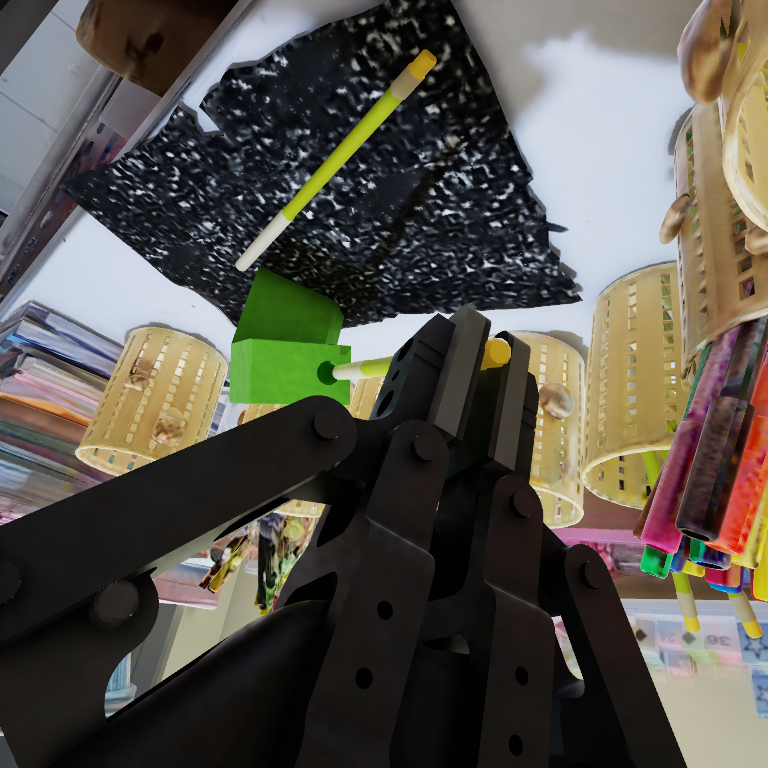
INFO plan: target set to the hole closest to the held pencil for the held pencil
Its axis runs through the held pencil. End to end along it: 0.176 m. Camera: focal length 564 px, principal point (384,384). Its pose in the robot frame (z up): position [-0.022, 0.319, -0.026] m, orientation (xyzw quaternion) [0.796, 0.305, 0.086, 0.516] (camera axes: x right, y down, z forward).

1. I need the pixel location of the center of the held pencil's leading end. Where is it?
(338,372)
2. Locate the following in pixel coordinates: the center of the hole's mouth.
(328,372)
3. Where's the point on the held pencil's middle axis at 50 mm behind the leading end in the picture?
(361,369)
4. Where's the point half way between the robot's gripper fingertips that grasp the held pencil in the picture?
(468,363)
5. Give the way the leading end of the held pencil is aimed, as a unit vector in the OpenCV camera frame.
[-0.28, 0.01, 0.96]
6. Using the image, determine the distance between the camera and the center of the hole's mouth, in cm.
29.6 cm
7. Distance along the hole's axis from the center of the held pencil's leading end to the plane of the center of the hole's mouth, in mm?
4 mm
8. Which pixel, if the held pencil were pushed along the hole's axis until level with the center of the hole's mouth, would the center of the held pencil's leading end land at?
(335,372)
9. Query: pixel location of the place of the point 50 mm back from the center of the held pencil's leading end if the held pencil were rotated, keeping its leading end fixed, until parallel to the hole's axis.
(385,369)
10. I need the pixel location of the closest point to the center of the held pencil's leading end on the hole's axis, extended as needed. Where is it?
(332,372)
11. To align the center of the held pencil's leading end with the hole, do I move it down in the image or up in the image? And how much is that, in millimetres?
0 mm
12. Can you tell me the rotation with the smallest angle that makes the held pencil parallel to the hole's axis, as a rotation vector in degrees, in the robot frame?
[-5, 4, -11]
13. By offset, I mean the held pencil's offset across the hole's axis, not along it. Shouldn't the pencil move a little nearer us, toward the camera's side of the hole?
Yes
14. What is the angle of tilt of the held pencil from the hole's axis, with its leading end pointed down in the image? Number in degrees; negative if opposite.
1
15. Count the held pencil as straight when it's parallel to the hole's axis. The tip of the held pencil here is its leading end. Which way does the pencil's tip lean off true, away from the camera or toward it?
Away
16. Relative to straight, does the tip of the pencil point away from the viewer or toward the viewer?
away
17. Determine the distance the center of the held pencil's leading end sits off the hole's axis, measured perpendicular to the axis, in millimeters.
4 mm
